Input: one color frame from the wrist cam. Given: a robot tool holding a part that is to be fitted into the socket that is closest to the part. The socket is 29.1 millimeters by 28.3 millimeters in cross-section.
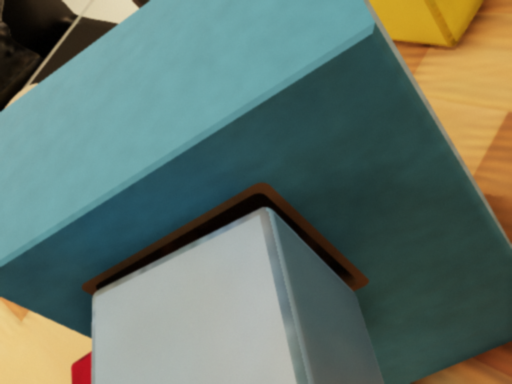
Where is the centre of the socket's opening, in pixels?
(234, 284)
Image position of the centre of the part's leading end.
(231, 289)
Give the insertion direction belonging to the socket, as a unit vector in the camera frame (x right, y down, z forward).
[-0.16, -0.73, 0.67]
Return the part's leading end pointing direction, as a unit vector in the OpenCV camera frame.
[-0.16, -0.74, 0.65]
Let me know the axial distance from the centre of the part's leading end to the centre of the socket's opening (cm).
0.2
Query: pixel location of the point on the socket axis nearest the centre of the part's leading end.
(236, 297)
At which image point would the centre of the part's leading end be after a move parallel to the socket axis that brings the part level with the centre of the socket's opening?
(229, 277)
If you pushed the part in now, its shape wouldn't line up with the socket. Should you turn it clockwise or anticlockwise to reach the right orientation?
Turn it anticlockwise.
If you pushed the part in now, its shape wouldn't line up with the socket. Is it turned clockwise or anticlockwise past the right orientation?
It's turned clockwise past it.
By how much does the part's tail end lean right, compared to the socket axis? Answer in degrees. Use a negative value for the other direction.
-0.2
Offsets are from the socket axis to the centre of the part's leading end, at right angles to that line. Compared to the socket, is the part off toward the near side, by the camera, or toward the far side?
Toward the near side, 2 mm.
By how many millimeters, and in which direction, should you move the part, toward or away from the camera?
2 mm away from the camera
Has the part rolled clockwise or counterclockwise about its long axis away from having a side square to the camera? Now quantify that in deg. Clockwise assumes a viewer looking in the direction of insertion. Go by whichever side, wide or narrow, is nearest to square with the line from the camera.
27.3° counterclockwise
